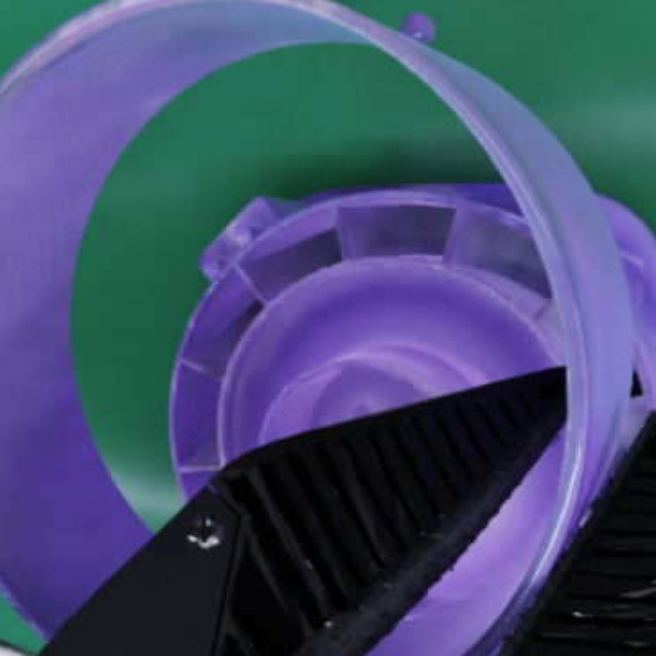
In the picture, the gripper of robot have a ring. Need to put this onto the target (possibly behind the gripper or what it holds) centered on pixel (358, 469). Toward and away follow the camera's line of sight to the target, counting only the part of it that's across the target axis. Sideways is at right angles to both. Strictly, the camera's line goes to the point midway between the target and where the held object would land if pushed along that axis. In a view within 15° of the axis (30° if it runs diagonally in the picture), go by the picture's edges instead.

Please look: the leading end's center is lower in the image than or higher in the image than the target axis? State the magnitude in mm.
Higher, 28.8 mm
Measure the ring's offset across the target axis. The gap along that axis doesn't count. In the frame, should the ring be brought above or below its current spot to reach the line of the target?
Below
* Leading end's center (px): [302, 345]
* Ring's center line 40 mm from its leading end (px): [189, 374]
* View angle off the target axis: 26.9°
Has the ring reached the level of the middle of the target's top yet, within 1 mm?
No
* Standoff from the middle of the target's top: 16.3 mm
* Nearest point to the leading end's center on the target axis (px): [327, 490]
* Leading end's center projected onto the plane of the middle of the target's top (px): [335, 336]
